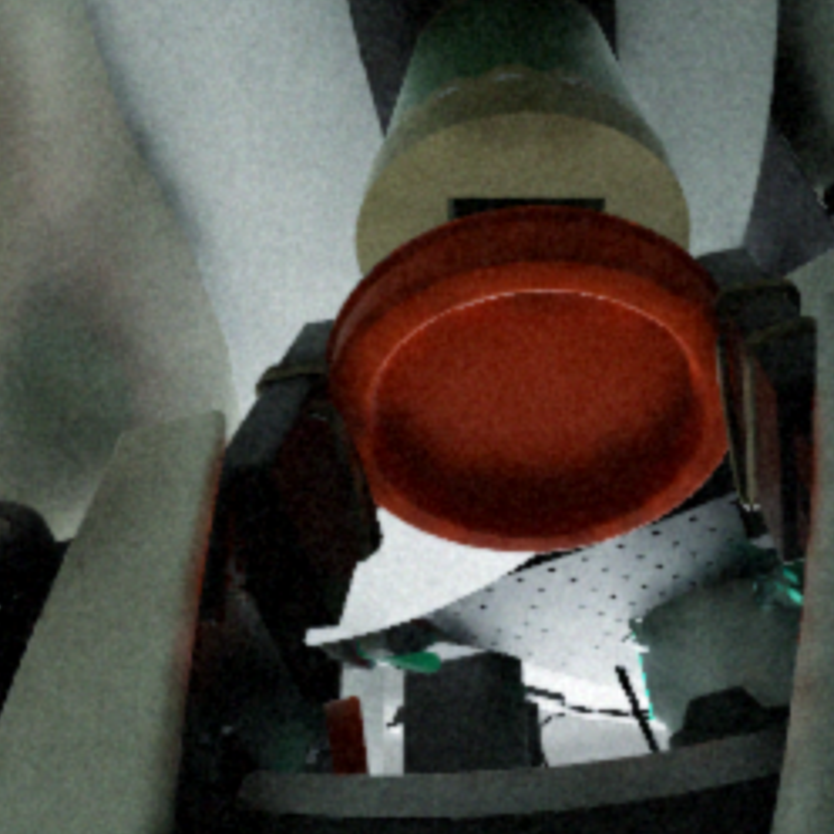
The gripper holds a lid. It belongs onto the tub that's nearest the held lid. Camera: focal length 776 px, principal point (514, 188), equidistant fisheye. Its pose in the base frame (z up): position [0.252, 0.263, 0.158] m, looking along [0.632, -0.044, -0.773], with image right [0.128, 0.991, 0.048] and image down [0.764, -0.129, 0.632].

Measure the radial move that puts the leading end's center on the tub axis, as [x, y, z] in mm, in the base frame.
[-4.2, 0.4, 0.0]

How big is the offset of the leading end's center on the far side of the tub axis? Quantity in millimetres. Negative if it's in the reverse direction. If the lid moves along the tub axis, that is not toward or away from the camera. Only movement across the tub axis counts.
4

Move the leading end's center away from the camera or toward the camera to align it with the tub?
Toward

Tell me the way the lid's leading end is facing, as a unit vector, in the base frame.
[0.22, -0.01, -0.98]

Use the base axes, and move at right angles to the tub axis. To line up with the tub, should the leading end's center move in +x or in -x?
-x

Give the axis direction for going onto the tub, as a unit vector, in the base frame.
[0.00, 0.00, -1.00]

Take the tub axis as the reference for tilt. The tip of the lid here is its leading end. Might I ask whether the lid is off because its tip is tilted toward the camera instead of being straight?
No

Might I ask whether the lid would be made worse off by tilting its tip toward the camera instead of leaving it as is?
No

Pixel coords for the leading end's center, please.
(534, 389)

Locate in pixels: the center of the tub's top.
(524, 254)

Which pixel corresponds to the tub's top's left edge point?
(356, 267)

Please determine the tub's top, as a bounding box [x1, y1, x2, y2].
[355, 114, 690, 359]

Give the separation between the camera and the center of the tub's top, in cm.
10.6 cm

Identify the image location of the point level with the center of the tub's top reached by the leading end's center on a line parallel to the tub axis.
(525, 276)

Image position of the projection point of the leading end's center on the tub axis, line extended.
(533, 369)
